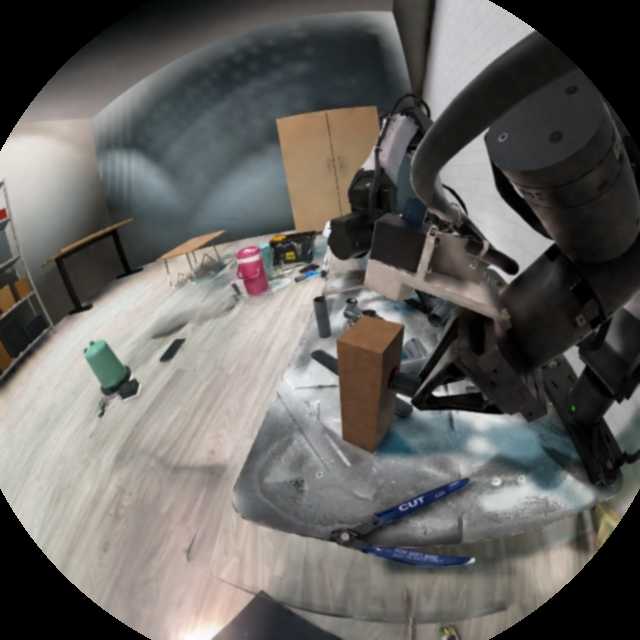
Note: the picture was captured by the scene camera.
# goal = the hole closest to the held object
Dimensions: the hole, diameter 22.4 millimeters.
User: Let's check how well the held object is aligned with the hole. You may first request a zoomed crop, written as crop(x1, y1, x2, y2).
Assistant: crop(360, 340, 460, 440)
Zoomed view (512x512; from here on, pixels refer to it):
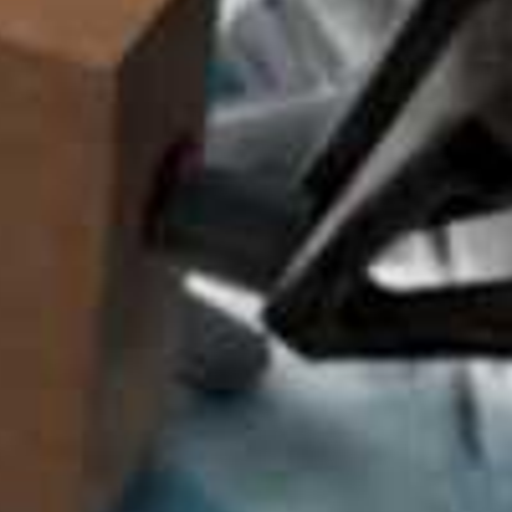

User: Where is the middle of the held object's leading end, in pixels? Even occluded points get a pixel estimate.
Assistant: (168, 209)

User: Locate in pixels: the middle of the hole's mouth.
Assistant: (167, 188)

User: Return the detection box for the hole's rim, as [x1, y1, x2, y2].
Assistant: [140, 124, 193, 251]

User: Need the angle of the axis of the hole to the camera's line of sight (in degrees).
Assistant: 76°

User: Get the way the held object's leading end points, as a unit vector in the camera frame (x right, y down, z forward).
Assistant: [-0.84, -0.22, 0.50]

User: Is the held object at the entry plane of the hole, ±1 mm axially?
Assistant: yes

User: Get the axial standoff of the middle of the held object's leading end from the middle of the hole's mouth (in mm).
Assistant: 1 mm

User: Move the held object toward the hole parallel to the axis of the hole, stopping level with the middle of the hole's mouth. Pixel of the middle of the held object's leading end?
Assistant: (164, 207)

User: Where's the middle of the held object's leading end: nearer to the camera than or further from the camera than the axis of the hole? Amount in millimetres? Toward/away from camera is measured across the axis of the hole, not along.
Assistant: Unclear from this view: somewhere between 0 mm and 15 mm further. A closer look or another angle would help.

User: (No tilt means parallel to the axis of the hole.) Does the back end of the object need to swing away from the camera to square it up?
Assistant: No

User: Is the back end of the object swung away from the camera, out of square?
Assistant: Yes

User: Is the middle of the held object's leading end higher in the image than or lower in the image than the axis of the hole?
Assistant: lower
